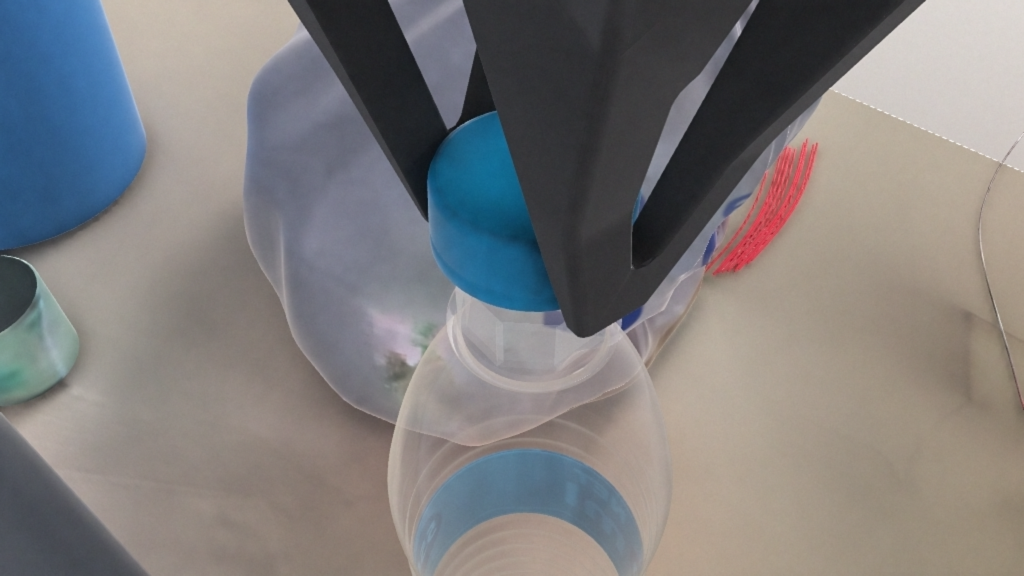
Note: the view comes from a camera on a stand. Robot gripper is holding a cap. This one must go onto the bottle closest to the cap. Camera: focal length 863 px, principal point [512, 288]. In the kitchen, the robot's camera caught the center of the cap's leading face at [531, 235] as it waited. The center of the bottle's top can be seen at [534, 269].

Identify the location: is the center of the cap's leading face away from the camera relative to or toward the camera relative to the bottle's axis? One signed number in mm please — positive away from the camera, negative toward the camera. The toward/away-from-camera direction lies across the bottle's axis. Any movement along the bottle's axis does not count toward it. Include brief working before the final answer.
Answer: Lower end at [531, 235], bottle at [534, 269]
Gap along the axis ≈ 6.4 mm
Pushed straight on, it lands at [530, 261]
Its miss has a component of 7.9 px away from the camera
Scale that way ≈ 4.52 px/mm
Offset = 7.9 / 4.52 = 1.7 mm
So: 1.7

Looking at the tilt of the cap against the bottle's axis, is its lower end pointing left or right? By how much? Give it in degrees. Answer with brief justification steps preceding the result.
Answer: Lower end at [531, 235]
10 mm back along its center line: [533, 189]
If it were straight, that would be at [532, 190]
The difference has a component of 1.8 px right
At about 6.54 px/mm, that's 1.8 / 6.54 = 0.3 mm
Its rear end leans asin(0.3 / 10) = 2° that way, so its lower end points left
So: 2 deg left
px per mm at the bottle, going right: 6.0
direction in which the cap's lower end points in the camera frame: [-0.02, 0.65, 0.76]
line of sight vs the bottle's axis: 41 deg
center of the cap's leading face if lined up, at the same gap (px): [535, 243]
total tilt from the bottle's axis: 2 deg
